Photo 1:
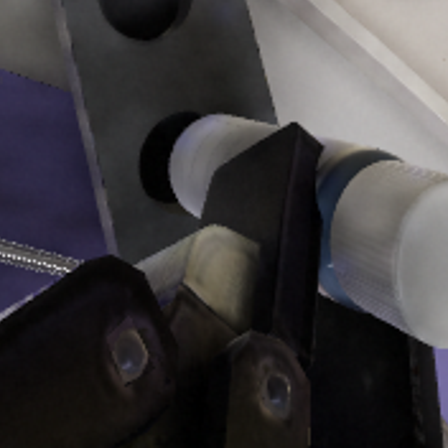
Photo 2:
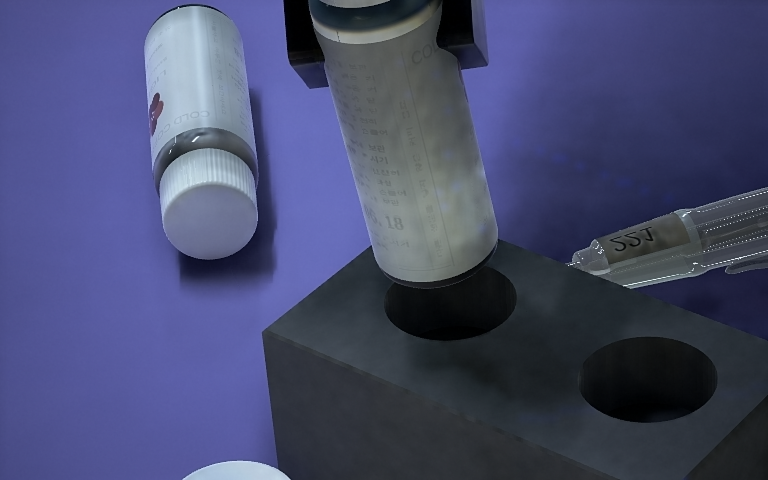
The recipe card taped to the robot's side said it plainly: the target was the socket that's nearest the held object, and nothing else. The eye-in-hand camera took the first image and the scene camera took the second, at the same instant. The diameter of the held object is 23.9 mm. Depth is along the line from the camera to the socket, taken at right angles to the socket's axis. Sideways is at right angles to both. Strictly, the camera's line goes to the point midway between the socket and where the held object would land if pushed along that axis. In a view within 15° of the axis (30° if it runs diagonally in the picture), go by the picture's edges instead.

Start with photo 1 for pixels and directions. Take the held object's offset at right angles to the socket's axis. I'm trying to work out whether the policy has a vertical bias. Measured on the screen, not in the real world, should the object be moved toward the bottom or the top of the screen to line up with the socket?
Bottom

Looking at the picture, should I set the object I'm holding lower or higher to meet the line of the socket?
lower

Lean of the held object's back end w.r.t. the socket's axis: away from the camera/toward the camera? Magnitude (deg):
Away, 8°

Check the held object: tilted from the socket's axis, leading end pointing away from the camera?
No
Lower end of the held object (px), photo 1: [212, 164]
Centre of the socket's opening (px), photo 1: [188, 162]
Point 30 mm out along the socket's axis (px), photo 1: [222, 181]
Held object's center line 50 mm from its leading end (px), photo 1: [333, 212]
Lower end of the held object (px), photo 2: [438, 252]
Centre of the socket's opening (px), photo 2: [450, 300]
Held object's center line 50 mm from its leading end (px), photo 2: [385, 38]
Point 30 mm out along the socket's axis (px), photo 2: [440, 171]
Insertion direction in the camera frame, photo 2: [0.07, 0.82, 0.57]
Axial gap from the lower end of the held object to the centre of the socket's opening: 13 mm
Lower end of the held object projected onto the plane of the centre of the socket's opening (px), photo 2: [443, 308]
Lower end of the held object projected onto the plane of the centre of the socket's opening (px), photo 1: [198, 157]

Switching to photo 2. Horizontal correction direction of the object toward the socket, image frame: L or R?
R
